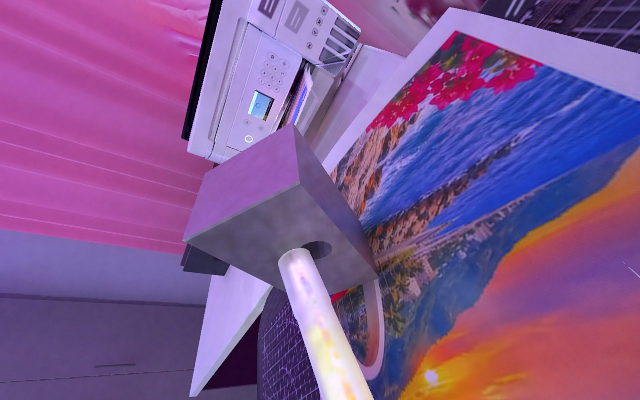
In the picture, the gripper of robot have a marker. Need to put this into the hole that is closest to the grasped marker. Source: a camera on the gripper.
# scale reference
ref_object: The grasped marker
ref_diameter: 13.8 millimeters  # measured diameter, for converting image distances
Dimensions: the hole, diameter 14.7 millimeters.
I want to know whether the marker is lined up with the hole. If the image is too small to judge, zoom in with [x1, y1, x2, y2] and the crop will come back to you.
[190, 190, 400, 400]
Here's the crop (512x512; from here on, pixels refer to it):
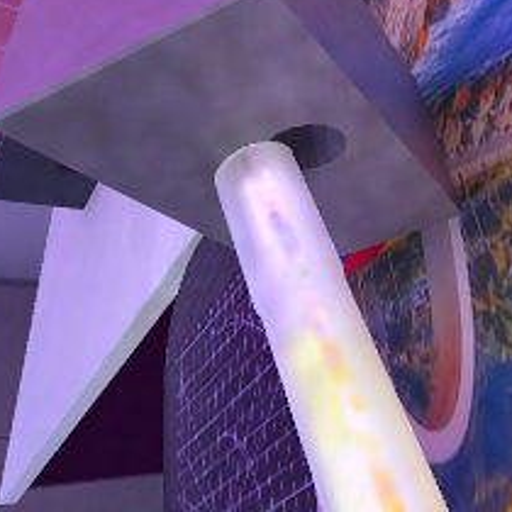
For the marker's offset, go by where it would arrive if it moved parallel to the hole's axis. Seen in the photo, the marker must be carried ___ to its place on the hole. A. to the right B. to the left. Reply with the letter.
A
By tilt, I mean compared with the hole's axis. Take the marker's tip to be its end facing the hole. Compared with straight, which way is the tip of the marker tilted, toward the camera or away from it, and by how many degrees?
Away from the camera, 2°
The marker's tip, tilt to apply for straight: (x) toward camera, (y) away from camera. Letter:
x
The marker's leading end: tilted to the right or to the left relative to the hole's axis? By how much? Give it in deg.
15 deg left
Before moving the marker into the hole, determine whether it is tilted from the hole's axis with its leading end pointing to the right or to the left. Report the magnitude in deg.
15 deg left
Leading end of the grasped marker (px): [252, 162]
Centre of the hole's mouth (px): [305, 148]
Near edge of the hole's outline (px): [304, 124]
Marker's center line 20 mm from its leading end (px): [293, 273]
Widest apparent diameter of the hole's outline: 83 px
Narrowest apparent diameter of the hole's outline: 44 px
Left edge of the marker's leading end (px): [212, 176]
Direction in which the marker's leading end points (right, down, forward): [-0.39, -0.64, 0.67]
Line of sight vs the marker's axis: 58 deg
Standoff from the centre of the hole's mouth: 2 mm
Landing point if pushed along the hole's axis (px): [251, 152]
